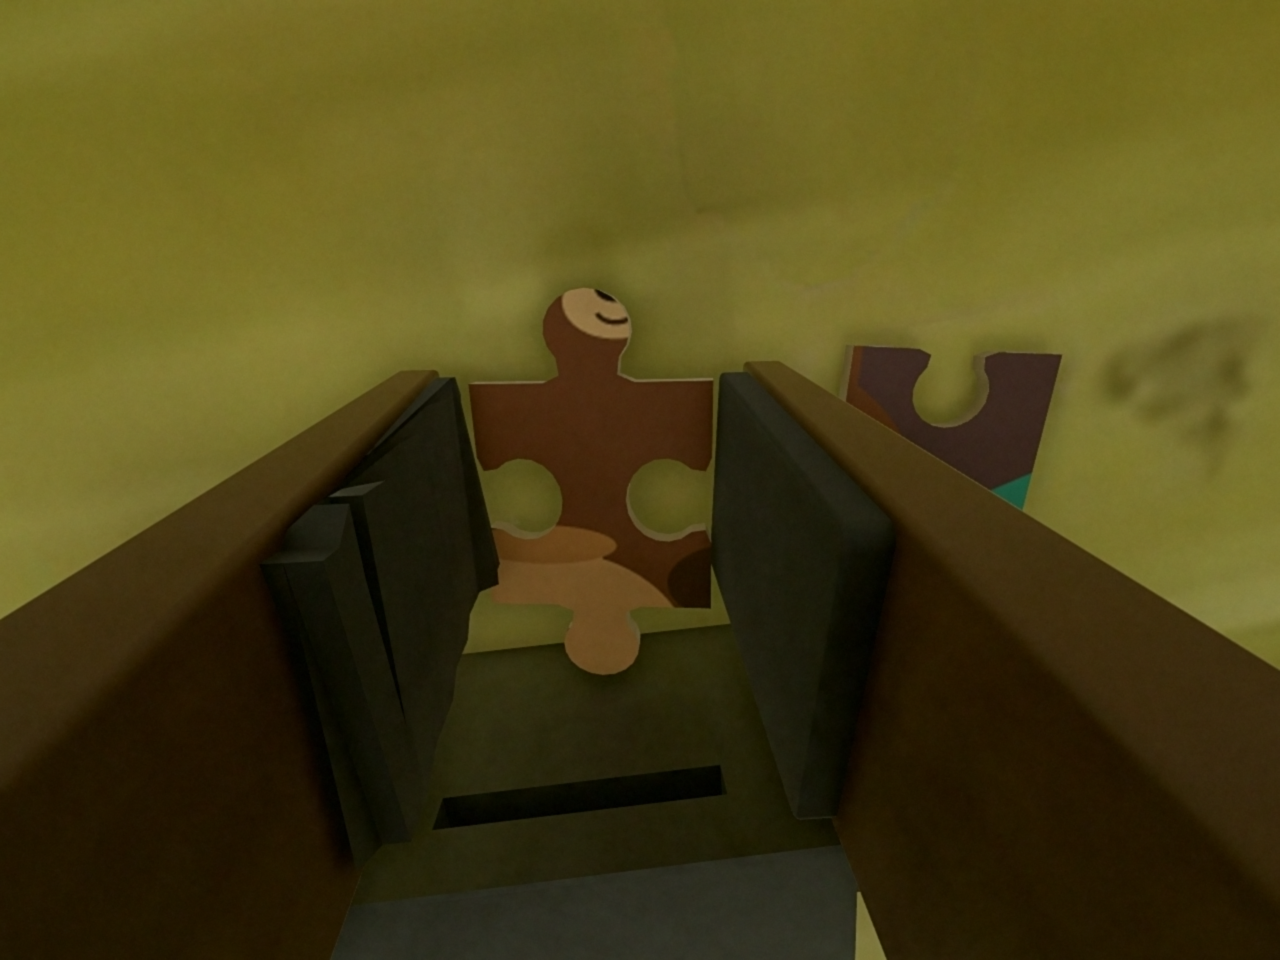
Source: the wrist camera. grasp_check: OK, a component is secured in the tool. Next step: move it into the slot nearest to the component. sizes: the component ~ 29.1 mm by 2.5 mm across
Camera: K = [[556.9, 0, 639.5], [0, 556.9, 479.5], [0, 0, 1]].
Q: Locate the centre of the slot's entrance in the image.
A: (581, 796)

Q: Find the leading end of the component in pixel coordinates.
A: (604, 669)

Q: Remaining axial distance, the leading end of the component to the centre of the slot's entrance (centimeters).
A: 0.17 cm

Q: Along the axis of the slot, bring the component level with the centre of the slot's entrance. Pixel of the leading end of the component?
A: (605, 679)

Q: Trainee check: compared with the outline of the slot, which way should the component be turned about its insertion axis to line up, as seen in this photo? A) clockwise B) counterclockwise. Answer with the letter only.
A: B

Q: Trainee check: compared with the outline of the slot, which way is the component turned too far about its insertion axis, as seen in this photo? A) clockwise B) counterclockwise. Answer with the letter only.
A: A

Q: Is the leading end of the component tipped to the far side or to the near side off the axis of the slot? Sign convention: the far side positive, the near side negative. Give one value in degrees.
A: -1

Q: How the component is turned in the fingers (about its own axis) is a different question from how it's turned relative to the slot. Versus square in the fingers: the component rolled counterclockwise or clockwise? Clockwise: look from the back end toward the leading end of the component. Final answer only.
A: Clockwise

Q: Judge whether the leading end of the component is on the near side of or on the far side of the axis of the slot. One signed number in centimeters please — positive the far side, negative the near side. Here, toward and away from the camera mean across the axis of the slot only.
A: 1.88

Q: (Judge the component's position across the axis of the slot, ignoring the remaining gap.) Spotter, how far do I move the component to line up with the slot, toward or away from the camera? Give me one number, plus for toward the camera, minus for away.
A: +18.8 mm

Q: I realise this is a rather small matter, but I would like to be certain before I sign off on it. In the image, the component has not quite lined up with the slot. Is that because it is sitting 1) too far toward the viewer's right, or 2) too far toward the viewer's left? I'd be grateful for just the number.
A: 1

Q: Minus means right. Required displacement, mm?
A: 4.8 mm
